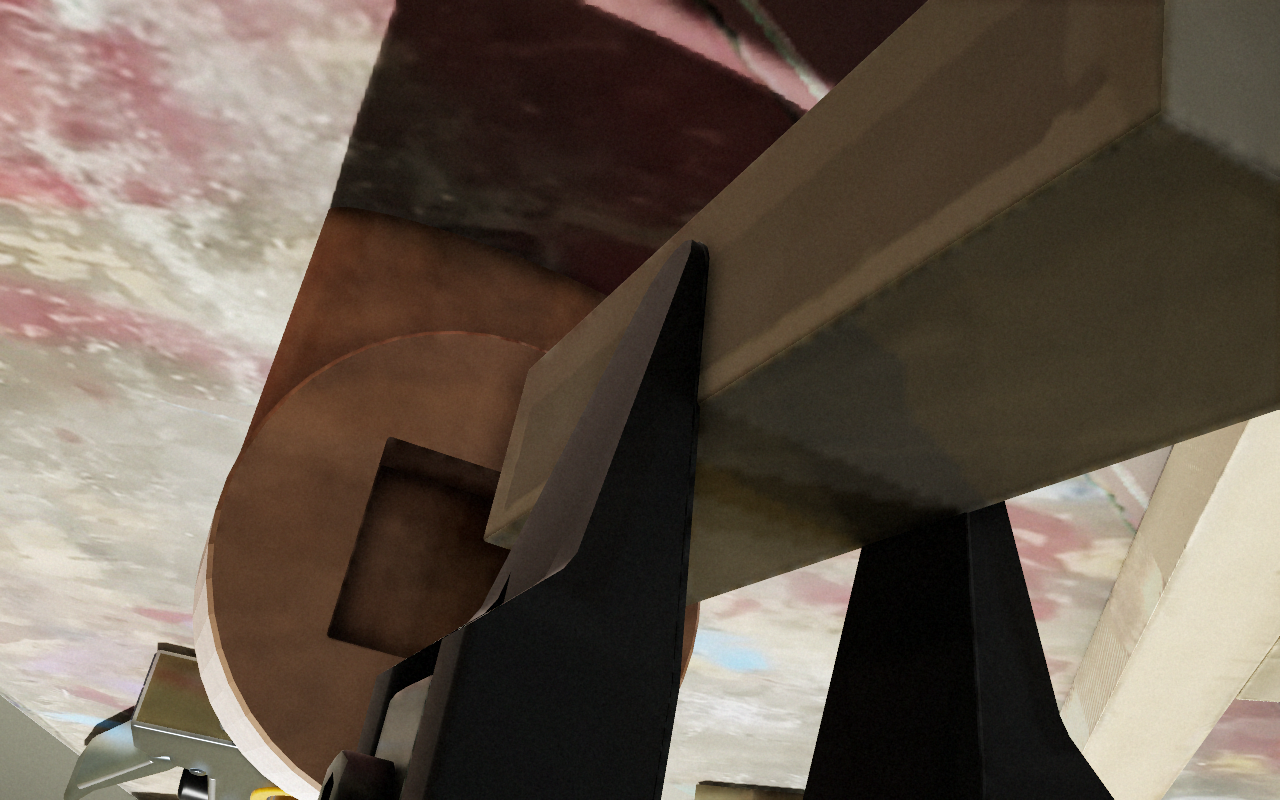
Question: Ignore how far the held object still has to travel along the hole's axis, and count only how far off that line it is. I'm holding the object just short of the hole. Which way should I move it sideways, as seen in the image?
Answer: Left.
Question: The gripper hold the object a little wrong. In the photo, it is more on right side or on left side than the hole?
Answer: Right side
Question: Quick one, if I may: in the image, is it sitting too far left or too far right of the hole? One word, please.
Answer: right
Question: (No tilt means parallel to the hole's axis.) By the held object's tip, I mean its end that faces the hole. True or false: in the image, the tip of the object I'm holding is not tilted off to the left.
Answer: False
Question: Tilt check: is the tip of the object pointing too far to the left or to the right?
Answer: left
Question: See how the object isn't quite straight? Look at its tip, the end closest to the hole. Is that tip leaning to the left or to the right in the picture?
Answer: Left
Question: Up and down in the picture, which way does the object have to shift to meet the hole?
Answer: Down
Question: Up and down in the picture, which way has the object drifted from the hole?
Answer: Up
